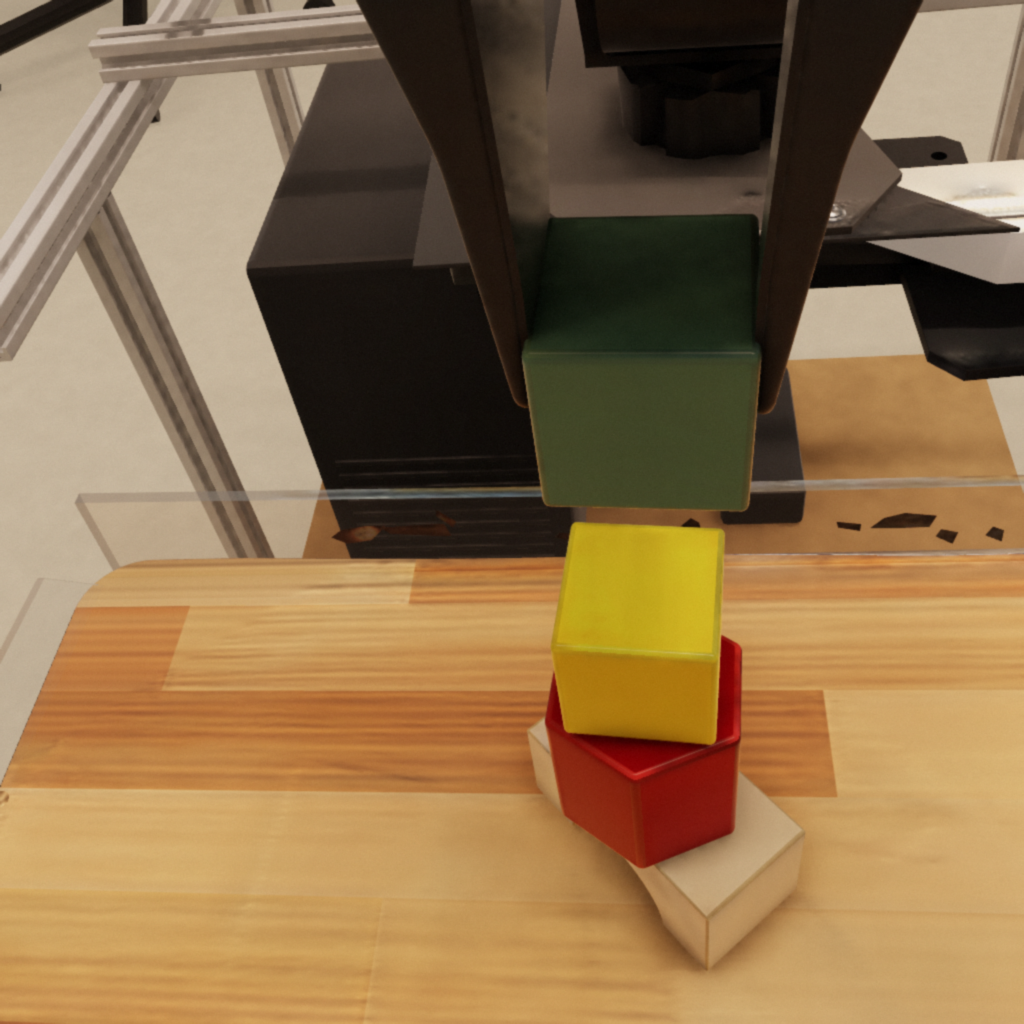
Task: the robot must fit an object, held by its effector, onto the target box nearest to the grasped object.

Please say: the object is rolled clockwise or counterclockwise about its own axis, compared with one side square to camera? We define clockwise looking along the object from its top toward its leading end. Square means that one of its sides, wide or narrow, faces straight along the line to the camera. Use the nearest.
clockwise
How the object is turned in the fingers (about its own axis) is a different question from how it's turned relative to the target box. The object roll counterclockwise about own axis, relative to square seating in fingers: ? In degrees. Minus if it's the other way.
+1
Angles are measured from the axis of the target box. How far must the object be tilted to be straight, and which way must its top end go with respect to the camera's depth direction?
3 degrees, top end away from the camera
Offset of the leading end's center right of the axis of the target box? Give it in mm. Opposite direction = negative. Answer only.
+2.8
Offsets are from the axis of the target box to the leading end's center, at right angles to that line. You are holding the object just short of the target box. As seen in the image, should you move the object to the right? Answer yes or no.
No
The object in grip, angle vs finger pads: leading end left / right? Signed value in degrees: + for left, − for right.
0
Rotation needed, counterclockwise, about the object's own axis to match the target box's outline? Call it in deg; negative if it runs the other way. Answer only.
-2
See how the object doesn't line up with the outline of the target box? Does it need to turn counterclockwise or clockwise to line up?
clockwise
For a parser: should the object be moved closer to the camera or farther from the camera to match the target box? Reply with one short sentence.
It should be moved farther from the camera.
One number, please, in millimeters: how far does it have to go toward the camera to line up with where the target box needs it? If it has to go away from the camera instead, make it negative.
-2.1 mm
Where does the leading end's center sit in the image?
[649, 437]
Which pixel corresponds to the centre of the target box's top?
[638, 584]
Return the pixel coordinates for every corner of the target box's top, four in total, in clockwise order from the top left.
[570, 519], [724, 526], [716, 659], [547, 646]
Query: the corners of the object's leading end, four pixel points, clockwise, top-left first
[562, 370], [747, 371], [748, 515], [542, 509]
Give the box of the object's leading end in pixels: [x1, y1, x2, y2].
[542, 370, 748, 515]
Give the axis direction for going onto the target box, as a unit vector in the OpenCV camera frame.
[0.12, 0.67, 0.74]
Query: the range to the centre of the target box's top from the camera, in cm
19.4 cm
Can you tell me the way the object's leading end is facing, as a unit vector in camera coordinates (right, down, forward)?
[0.12, 0.63, 0.77]
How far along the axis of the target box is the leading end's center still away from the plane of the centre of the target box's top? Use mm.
38.3 mm
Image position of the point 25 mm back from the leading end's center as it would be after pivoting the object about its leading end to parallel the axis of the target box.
[643, 303]
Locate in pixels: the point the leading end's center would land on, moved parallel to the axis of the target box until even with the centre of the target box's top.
[655, 593]
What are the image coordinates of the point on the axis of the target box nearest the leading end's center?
[630, 429]
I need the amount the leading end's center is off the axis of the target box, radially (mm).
3.5 mm
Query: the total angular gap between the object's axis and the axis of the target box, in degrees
3 deg
